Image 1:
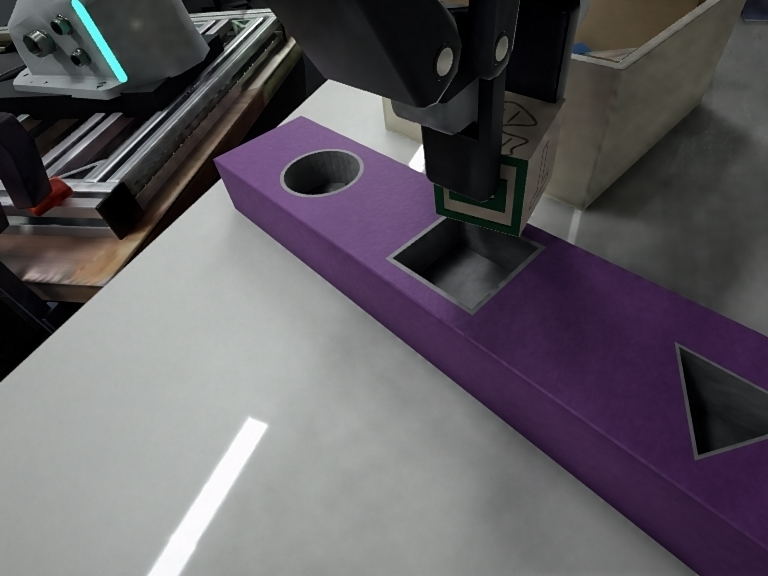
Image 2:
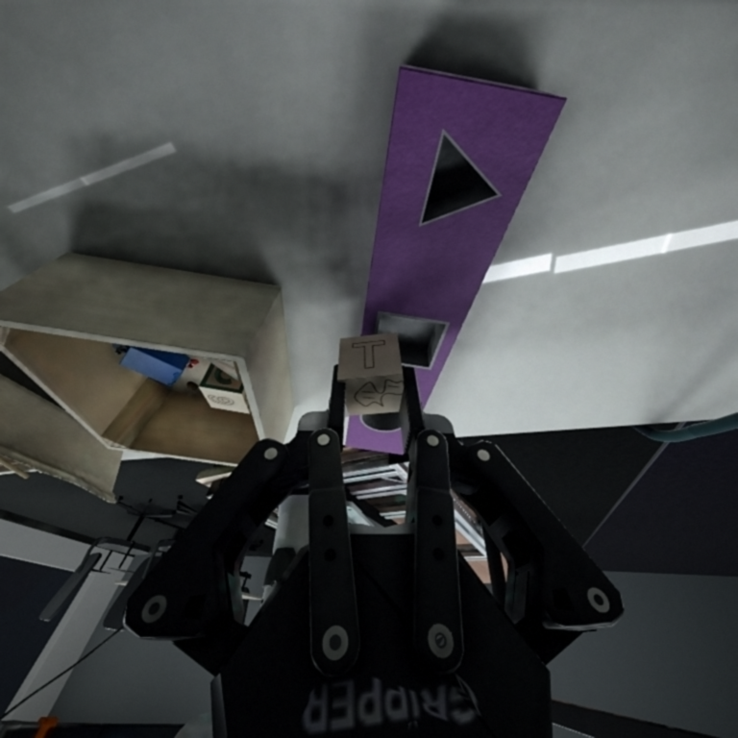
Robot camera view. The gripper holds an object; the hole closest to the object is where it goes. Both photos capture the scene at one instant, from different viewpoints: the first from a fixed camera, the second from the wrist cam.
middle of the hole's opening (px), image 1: [464, 253]
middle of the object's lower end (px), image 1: [493, 196]
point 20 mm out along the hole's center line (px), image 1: [466, 205]
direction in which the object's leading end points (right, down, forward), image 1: [0.16, 0.60, 0.79]
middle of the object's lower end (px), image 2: [371, 355]
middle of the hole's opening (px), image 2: [406, 342]
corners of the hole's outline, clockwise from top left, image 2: [380, 314], [446, 324], [428, 367], [372, 358]
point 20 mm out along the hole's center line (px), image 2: [406, 368]
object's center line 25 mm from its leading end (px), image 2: [372, 389]
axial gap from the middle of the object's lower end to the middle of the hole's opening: 10.9 mm
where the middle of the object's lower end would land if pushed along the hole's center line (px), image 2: [373, 341]
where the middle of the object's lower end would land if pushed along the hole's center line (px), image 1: [491, 221]
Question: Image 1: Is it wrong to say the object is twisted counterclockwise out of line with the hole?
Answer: No
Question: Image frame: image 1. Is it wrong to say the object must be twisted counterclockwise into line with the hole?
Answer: Yes
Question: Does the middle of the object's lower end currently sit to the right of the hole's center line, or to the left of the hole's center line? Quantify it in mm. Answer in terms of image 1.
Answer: right, 8.2 mm
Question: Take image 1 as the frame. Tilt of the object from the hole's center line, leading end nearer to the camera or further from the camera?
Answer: further
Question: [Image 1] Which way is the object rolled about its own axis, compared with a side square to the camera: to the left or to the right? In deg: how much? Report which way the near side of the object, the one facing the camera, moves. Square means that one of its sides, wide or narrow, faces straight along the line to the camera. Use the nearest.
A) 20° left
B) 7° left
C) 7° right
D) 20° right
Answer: A
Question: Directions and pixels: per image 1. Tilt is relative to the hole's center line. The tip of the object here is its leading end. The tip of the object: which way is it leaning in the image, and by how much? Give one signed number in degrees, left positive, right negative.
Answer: -2°
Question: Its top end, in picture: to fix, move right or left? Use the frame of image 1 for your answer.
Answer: right
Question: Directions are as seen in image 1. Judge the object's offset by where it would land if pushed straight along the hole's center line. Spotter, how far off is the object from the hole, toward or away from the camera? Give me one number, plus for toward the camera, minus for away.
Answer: -17.3 mm
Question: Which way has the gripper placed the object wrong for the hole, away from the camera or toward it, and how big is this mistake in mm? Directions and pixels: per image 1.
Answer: Away from the camera, 17.3 mm.
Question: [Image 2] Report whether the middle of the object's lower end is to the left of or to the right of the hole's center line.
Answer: left
